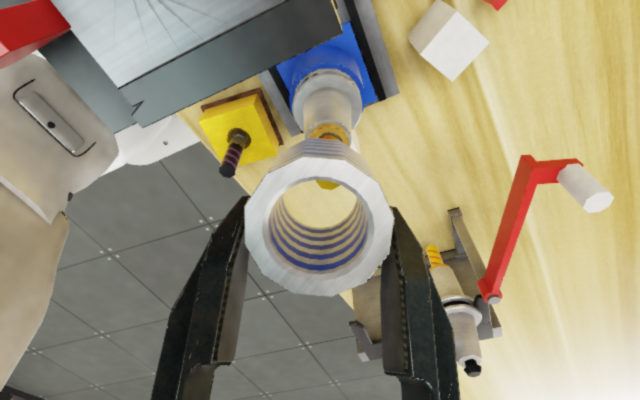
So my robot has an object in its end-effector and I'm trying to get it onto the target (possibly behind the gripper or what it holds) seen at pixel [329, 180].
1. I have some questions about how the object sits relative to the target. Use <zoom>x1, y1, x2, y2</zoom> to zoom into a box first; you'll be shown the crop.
<zoom>230, 80, 430, 280</zoom>
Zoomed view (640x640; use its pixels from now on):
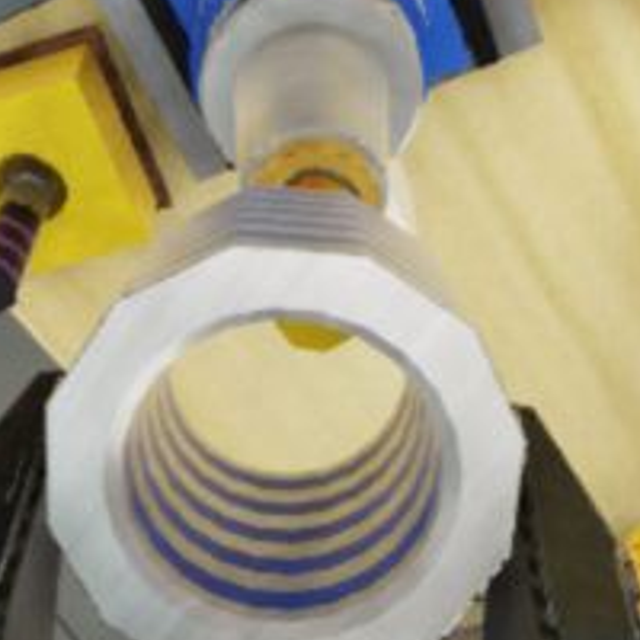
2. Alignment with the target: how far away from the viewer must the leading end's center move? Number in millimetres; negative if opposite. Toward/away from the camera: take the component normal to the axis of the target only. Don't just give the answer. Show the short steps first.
Leading end at (287,359), target at (317,320)
Gap along the axis ≈ 9.4 mm
Pushed straight on, it lands at (288,318)
Its miss has a component of 1.6 px toward the viewer
Scale that way ≈ 5.79 px/mm
Offset = 1.6 / 5.79 = 0.3 mm
Answer: 0.3
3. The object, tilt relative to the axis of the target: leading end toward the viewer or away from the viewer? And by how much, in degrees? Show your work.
Leading end at (287,359)
30 mm back along its center line: (284,434)
If it were straight, that would be at (286,518)
The difference has a component of 71.6 px toward the viewer
At about 6.56 px/mm, that's 71.6 / 6.56 = 10.9 mm
Its back end leans asin(10.9 / 30) = 21° that way, so its leading end points away from the viewer
Answer: Away, 21 deg
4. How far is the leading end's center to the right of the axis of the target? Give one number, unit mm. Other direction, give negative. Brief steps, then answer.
Leading end at (287,359), target at (317,320)
Gap along the axis ≈ 9.4 mm
Pushed straight on, it lands at (288,318)
Its miss has a component of 29.6 px to the left
Scale that way ≈ 7.06 px/mm
Offset = 29.6 / 7.06 = 4.2 mm
Answer: -4.2
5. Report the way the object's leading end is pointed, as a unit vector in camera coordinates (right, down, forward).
[0.01, -0.30, 0.96]
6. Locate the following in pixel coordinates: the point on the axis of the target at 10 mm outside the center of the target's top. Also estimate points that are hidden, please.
(319,363)
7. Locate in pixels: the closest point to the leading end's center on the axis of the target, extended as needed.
(319,360)
